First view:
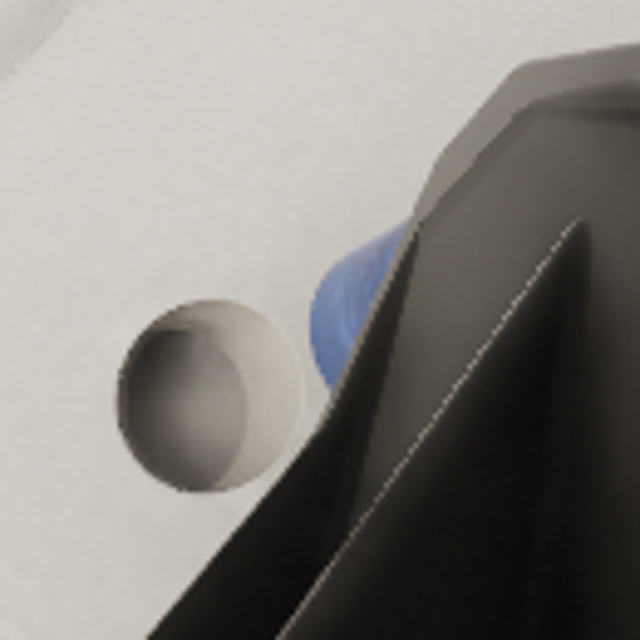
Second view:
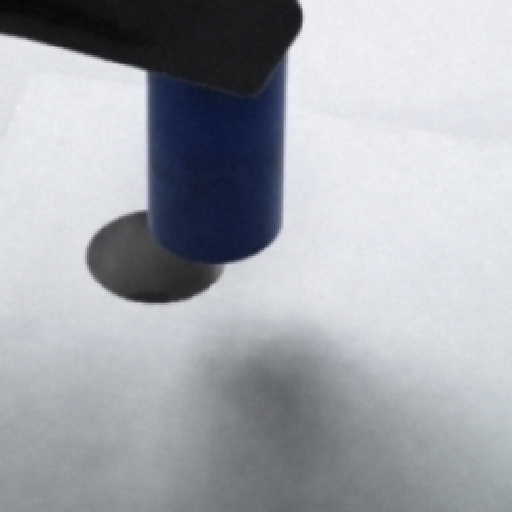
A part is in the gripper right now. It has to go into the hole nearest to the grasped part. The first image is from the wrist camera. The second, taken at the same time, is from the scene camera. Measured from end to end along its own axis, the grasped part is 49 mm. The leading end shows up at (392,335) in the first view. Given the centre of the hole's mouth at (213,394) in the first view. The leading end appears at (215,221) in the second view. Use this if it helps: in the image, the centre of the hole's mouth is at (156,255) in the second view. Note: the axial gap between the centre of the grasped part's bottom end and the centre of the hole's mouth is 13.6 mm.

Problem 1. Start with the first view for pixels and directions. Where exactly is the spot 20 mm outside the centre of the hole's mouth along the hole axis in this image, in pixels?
(295,359)

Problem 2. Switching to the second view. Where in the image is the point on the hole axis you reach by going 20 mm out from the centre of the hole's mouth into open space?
(155,128)

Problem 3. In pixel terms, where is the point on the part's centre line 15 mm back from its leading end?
(216,120)

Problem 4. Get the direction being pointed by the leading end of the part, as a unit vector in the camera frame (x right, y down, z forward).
[-0.02, 0.77, 0.64]

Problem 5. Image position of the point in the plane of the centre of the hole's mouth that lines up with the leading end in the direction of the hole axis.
(214,307)

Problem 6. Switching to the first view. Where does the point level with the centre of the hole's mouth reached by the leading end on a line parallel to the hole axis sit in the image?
(331,359)

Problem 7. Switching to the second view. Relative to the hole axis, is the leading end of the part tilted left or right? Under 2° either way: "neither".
neither

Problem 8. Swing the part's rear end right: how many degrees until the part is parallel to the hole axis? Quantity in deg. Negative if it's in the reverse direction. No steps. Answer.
-0.3

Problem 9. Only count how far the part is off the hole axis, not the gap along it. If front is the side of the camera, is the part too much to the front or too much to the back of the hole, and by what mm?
Too much to the front, 9.2 mm.

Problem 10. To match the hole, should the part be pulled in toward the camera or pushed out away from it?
Pushed out
